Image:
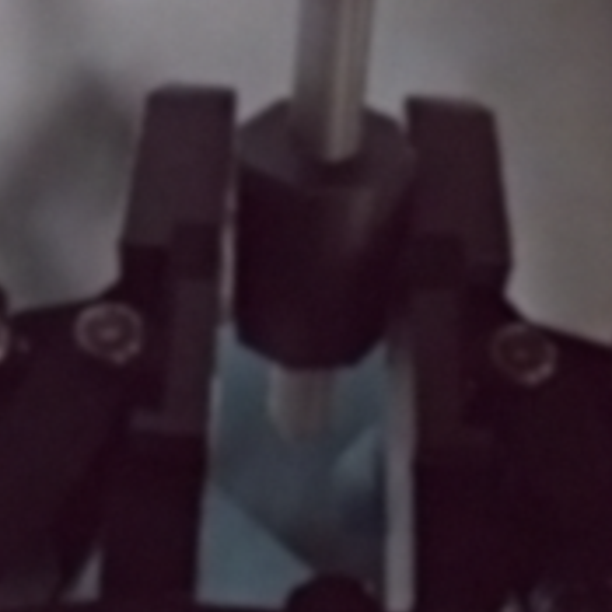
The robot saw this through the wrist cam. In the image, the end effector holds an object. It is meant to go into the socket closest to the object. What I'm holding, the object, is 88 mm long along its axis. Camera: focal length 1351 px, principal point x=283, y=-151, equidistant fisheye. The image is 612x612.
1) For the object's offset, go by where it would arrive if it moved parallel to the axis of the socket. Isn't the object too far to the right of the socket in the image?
No
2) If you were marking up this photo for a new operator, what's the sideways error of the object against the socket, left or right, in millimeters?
Left, 11.7 mm
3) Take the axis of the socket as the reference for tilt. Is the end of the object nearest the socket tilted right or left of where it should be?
left
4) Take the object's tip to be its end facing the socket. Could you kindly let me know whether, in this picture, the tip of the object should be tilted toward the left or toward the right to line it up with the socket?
The tip should be tilted toward the right.
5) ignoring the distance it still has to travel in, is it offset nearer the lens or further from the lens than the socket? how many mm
further from the lens, 3.6 mm
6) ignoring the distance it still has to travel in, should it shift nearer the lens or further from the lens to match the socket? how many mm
nearer the lens, 3.6 mm
